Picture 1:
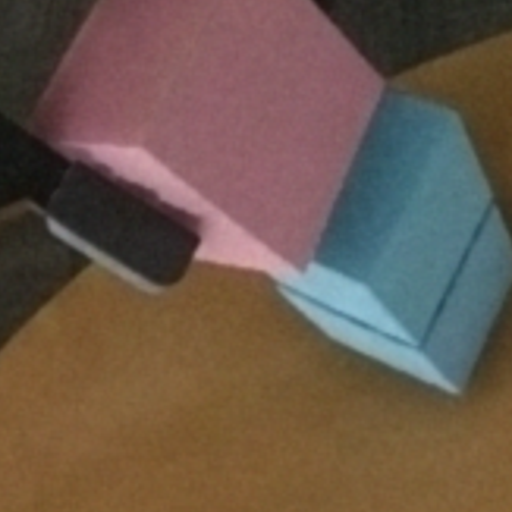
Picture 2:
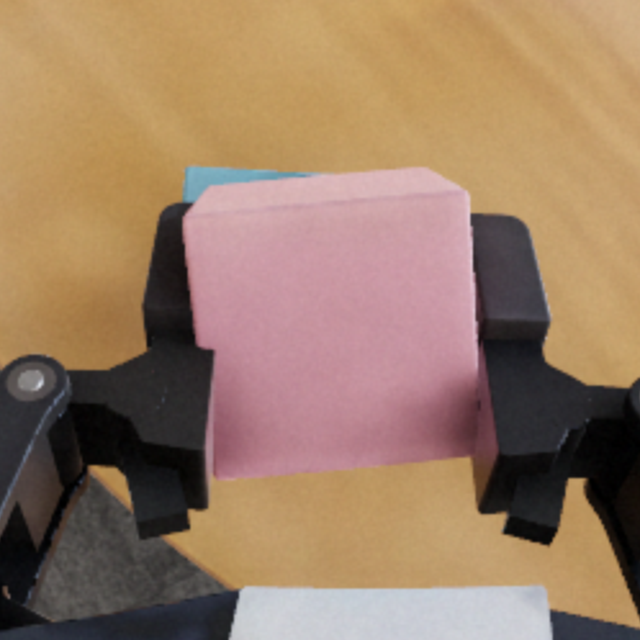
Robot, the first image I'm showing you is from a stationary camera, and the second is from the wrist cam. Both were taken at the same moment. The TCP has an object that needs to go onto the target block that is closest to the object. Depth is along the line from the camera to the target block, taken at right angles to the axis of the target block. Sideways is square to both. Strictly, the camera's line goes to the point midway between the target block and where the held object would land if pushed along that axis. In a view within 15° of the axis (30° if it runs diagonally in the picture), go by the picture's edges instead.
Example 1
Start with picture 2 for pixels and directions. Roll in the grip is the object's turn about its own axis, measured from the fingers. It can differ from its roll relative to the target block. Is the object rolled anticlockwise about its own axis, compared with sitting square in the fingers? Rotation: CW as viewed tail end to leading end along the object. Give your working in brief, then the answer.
Across its leading end, its midline runs from [218, 293] to [435, 273]
Square in the fingers, that would run from [217, 278] to [434, 288]
So it's rolled about 8° anticlockwise
Answer: Yes
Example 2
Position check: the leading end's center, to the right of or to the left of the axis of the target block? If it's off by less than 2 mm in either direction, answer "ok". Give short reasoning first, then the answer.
Leading end at [326, 283], target block at [278, 270]
Gap along the axis ≈ 7.2 mm
Pushed straight on, it lands at [324, 291]
Its miss has a component of 46.4 px to the right
Scale that way ≈ 6.88 px/mm
Offset = 46.4 / 6.88 = 6.7 mm
Answer: Right
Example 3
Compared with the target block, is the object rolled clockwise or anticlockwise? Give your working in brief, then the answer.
Across its leading end, its midline runs from [218, 293] to [435, 273]
Matched to the target block, that would run from [217, 277] to [434, 289]
So it's rolled about 9° anticlockwise
Answer: Anticlockwise
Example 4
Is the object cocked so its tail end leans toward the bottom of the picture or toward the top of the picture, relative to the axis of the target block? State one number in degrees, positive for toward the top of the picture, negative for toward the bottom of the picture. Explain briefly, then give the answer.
Leading end at [326, 283]
30 mm back along its center line: [337, 341]
If it were straight, that would be at [338, 242]
The difference has a component of 97.2 px toward the bottom of the picture
At about 9.37 px/mm, that's 97.2 / 9.37 = 10.4 mm
Its tail end leans asin(10.4 / 30) = 20° that way, so its leading end points toward the top of the picture
Answer: -20
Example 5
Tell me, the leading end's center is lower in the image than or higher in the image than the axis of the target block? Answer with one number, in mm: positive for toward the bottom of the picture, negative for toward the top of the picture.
+3.0
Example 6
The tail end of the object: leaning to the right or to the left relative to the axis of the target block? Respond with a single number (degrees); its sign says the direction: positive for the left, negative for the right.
0
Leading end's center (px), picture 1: [272, 171]
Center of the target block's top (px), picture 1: [326, 160]
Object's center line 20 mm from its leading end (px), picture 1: [179, 88]
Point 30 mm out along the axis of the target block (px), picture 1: [252, 49]
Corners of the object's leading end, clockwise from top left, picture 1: [247, 83], [388, 82], [306, 279], [166, 254]
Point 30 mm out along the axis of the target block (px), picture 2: [275, 227]
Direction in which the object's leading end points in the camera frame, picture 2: [-0.04, -0.19, 0.98]
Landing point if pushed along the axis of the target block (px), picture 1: [289, 192]
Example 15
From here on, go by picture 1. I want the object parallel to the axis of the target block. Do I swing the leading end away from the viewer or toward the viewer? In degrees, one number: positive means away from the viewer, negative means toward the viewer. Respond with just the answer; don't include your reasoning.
+18
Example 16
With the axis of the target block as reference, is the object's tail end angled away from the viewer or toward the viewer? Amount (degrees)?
Away, 18 deg
